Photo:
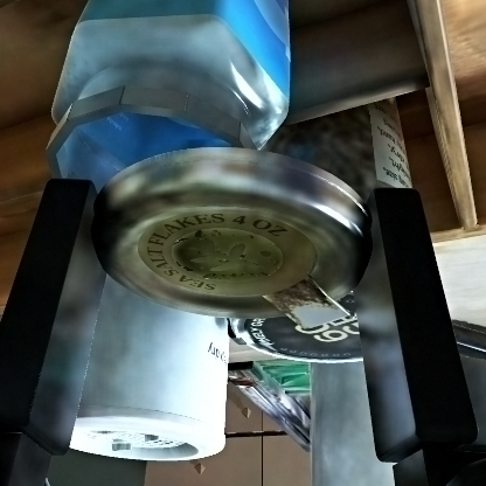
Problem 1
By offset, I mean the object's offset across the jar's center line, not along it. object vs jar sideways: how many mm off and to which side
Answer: 16 mm, right

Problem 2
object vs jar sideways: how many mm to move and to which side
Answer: 16 mm, left

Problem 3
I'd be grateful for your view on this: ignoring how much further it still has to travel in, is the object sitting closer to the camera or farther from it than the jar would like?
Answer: closer

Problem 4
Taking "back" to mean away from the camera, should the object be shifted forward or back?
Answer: back

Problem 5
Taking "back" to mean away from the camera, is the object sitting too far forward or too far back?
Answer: too far forward
